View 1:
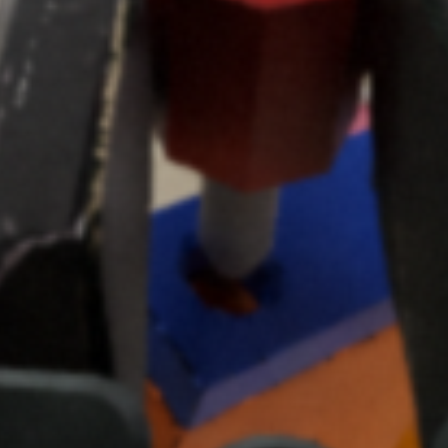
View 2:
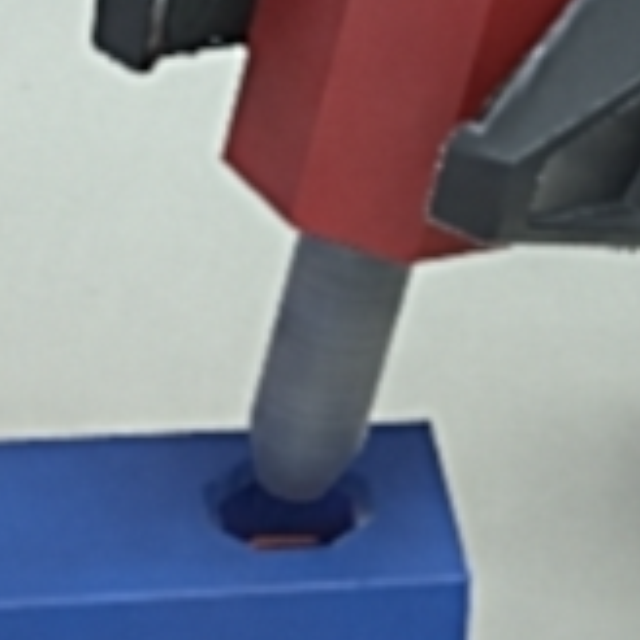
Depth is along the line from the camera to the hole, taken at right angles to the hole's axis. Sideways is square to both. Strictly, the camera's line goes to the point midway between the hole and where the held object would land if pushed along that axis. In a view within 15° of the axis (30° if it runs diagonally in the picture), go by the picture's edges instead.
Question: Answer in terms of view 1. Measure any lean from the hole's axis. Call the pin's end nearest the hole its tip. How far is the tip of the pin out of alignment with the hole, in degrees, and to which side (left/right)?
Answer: 10 degrees, right

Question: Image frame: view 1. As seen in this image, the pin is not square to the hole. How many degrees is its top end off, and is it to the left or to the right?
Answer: 10 degrees, to the left

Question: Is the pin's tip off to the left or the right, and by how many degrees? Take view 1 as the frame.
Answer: The right, 10°

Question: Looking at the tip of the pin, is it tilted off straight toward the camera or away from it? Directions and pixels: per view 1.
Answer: Away

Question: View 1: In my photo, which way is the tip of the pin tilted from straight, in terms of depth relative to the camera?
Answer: Away from the camera

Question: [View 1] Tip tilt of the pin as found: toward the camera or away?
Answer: As found, the tip is tilted 8° away from the camera.
